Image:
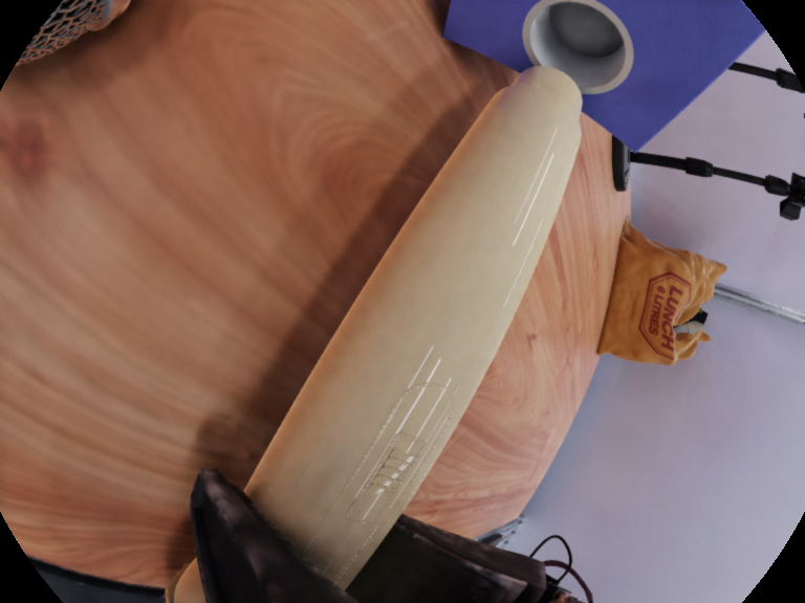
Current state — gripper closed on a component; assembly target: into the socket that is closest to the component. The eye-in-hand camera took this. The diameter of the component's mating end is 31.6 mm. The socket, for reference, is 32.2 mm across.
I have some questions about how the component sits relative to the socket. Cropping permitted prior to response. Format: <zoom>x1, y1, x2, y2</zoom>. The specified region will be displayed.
<zoom>310, 0, 730, 420</zoom>
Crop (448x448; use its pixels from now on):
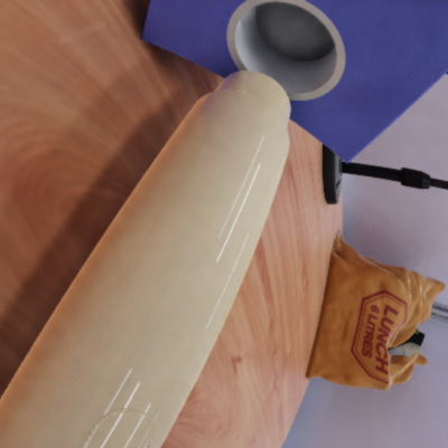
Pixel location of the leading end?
[255, 100]
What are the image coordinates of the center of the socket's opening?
[285, 49]
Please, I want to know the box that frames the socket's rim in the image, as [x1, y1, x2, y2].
[235, 1, 336, 93]
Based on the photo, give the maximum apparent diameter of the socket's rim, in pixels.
108
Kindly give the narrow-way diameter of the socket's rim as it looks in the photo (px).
85
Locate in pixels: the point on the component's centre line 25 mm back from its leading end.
[235, 141]
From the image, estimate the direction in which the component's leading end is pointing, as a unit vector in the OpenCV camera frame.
[0.50, -0.85, 0.17]
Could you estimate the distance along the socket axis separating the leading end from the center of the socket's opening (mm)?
3.5
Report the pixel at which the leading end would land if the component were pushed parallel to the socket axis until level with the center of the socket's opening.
[257, 96]
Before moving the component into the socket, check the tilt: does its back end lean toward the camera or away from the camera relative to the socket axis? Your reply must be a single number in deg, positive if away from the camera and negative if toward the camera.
3
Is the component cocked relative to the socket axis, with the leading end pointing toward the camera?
yes
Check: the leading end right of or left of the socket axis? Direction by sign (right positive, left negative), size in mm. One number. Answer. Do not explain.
-1.1
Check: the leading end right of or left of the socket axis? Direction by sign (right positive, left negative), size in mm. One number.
-1.1
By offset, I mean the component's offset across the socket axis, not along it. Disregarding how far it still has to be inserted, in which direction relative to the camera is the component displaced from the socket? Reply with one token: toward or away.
away
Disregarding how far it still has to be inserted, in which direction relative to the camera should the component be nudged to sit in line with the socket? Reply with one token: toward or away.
toward
